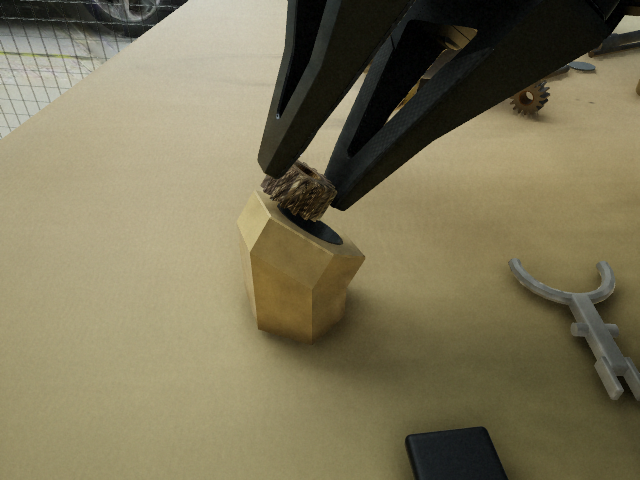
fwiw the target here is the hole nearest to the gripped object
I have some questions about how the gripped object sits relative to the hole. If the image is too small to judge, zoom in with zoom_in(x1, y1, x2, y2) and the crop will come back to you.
zoom_in(180, 100, 380, 300)
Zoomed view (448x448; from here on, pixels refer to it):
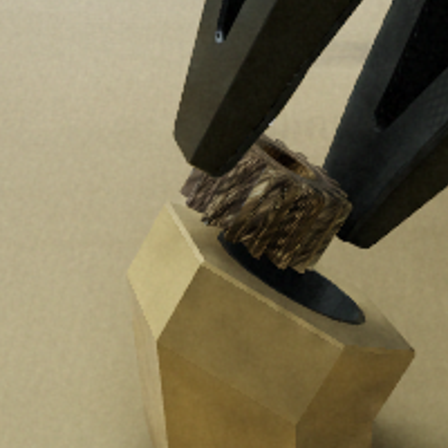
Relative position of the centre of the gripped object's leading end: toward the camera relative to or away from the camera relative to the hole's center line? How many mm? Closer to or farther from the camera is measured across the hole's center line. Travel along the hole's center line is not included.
toward, 3.0 mm
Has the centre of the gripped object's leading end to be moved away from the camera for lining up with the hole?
yes
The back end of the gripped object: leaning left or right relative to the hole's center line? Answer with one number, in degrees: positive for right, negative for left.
1.3
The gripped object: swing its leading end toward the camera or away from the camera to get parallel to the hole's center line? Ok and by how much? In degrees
toward, 3.8 degrees
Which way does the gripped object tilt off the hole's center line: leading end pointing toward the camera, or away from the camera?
away
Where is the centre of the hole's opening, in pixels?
(292, 276)
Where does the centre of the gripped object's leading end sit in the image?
(248, 227)
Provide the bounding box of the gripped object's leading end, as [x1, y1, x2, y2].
[180, 184, 313, 272]
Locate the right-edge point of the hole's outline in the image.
(358, 315)
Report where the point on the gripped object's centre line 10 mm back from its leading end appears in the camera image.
(286, 166)
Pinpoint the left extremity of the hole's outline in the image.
(225, 237)
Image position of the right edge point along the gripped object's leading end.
(313, 268)
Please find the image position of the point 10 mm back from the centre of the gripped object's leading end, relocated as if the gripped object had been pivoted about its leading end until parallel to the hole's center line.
(285, 164)
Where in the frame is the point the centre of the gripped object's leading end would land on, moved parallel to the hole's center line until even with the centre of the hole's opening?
(236, 248)
